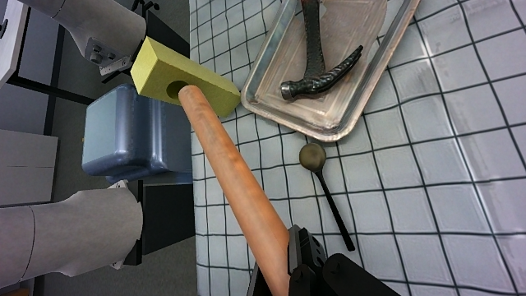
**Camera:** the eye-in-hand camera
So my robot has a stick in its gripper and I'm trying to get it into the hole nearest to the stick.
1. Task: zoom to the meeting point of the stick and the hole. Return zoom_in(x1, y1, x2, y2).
zoom_in(140, 50, 260, 170)
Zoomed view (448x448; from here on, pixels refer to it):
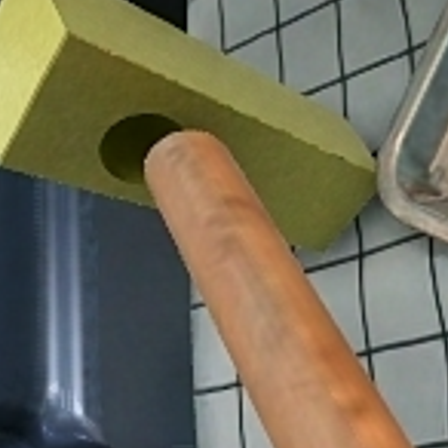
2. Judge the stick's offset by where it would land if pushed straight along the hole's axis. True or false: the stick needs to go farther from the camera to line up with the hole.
True
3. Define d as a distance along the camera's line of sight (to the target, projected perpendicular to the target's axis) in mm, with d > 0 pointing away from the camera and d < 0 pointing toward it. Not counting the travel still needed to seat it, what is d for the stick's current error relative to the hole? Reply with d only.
-4.4
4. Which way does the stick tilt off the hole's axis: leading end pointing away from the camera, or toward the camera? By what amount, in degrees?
away, 9 degrees
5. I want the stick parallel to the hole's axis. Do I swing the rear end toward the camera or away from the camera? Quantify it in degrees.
away, 9 degrees
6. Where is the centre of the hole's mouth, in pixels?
(146, 150)
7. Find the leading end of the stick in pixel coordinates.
(189, 168)
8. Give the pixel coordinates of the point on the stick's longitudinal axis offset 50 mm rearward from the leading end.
(241, 262)
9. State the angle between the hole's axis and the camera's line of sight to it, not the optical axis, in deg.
41 degrees
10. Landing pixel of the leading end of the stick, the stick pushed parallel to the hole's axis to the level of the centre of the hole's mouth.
(169, 130)
